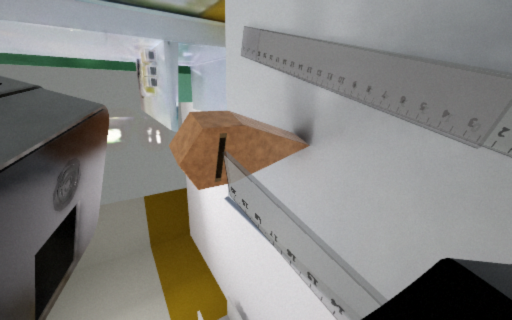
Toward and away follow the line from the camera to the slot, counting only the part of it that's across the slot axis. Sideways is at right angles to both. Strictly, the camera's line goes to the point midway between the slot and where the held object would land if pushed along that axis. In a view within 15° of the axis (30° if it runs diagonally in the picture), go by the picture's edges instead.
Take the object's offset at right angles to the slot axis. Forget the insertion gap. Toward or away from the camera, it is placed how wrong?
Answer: Too much toward the camera
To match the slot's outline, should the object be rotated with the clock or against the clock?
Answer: with
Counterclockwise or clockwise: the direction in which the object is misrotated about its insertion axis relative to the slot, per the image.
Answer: counterclockwise
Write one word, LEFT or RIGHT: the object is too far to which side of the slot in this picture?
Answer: LEFT
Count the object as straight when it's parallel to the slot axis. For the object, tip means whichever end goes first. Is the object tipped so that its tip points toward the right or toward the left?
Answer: Its tip points toward the left.
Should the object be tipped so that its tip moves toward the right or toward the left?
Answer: Its tip should move toward the right.
